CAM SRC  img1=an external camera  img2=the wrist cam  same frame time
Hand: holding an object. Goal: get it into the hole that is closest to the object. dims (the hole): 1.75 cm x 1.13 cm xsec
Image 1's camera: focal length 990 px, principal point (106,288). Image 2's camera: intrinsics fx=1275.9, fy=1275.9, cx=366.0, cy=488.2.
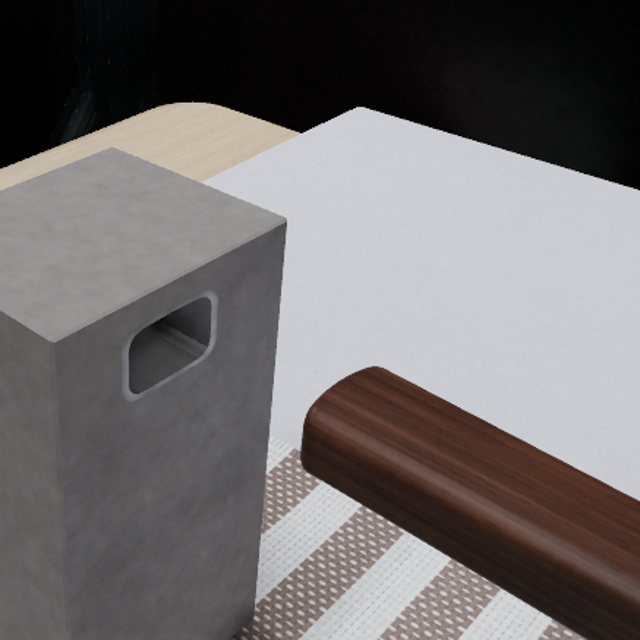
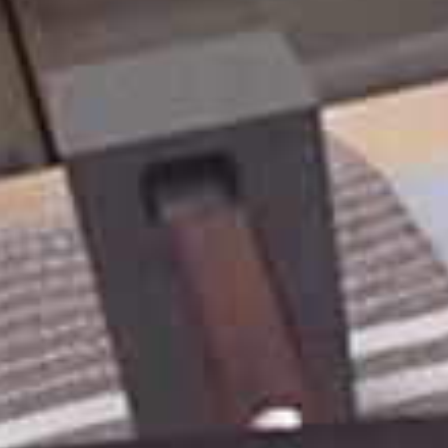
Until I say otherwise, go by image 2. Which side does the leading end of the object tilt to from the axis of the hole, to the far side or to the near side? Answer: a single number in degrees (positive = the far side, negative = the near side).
-1
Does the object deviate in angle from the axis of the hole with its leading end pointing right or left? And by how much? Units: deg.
1° right
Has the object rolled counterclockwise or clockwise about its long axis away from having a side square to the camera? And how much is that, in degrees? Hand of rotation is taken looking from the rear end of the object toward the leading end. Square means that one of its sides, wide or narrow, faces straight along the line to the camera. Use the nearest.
6° clockwise
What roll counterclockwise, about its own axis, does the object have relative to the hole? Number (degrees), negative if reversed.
1
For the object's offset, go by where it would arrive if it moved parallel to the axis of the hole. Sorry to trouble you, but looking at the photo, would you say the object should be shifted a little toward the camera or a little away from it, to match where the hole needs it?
away
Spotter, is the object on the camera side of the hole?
Yes
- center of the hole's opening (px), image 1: (171,344)
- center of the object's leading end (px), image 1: (329,409)
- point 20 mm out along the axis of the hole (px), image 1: (278,404)
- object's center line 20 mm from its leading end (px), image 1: (471,489)
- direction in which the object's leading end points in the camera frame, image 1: [-0.67, -0.38, 0.63]
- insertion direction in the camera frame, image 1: [-0.68, -0.37, 0.63]
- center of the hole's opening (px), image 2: (191,186)
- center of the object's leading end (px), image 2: (210,237)
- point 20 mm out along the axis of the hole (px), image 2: (209,235)
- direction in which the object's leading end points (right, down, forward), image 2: [-0.25, -0.62, 0.74]
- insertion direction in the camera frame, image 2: [-0.26, -0.61, 0.75]
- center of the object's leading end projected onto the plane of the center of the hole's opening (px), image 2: (184,167)
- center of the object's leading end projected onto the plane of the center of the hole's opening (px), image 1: (169,322)
